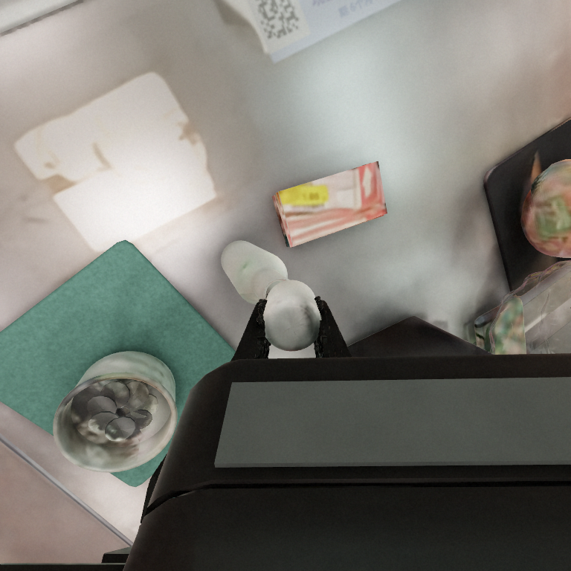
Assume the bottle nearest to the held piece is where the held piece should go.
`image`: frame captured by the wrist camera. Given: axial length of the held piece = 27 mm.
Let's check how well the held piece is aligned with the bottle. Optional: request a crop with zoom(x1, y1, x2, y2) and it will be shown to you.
zoom(240, 260, 350, 370)
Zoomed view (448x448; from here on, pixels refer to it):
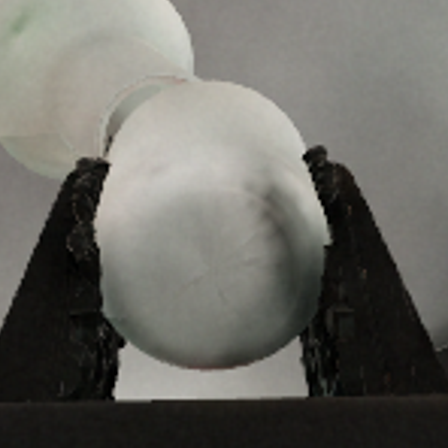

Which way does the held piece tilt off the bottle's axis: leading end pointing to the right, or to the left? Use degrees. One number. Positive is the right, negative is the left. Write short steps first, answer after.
Leading end at (207, 179)
20 mm back along its center line: (209, 243)
If it were straight, that would be at (271, 236)
The difference has a component of 58.9 px to the left
At about 9.47 px/mm, that's 58.9 / 9.47 = 6.2 mm
Its tail end leans asin(6.2 / 20) = 18° that way, so its leading end points to the right
Answer: +18

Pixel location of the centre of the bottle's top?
(159, 139)

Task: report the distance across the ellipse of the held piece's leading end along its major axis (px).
204 px

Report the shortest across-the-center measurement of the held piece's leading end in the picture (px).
192 px

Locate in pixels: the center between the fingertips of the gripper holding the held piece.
(208, 188)

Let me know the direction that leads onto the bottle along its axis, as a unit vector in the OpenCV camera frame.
[-0.30, -0.22, 0.93]

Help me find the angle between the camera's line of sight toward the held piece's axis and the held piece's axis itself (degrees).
18 degrees

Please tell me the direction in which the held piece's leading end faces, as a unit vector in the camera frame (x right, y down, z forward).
[0.01, -0.26, 0.97]

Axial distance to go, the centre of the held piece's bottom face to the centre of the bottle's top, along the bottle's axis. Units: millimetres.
20.0 mm

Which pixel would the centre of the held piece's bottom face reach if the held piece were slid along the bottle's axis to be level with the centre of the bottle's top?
(158, 136)
